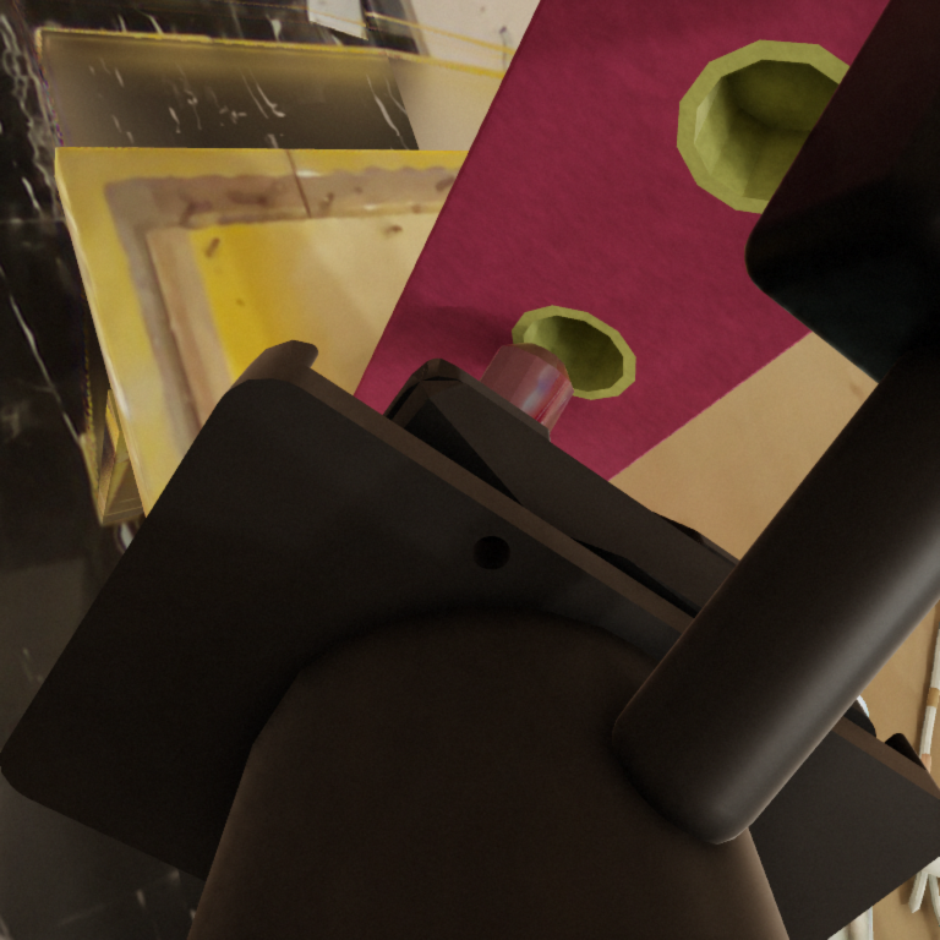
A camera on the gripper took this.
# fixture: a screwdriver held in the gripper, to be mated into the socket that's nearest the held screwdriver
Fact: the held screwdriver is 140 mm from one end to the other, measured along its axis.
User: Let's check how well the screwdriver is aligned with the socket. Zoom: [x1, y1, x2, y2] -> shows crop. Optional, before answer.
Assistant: [440, 150, 710, 420]
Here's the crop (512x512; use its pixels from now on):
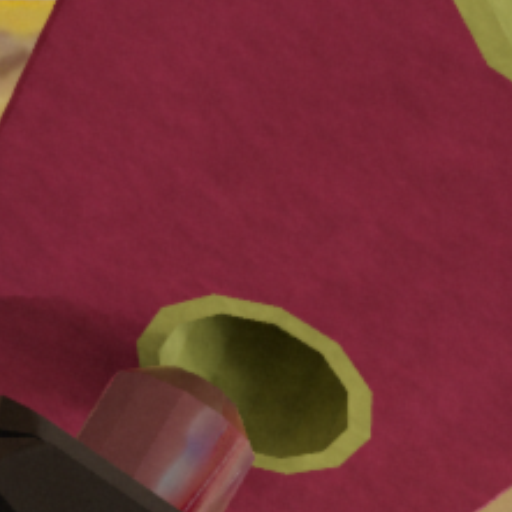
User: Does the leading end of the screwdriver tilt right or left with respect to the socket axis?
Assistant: right
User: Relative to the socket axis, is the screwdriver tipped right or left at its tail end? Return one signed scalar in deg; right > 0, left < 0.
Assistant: -5.1
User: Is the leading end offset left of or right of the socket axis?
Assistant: left
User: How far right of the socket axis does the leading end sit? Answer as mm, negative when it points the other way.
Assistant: -6
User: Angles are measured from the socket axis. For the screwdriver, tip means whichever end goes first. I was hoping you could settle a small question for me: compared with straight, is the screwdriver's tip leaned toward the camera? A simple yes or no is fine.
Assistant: Yes
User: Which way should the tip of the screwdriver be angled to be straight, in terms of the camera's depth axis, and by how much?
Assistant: Away from the camera, 19.8°
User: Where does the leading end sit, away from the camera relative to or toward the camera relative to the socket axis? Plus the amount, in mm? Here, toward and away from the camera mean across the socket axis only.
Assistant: 0 mm
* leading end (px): x=198, y=392
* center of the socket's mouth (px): x=252, y=389
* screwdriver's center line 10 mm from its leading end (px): x=158, y=458
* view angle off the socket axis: 51.5°
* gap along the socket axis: 4 mm
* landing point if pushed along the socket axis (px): x=210, y=367
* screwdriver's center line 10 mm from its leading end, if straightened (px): x=169, y=451
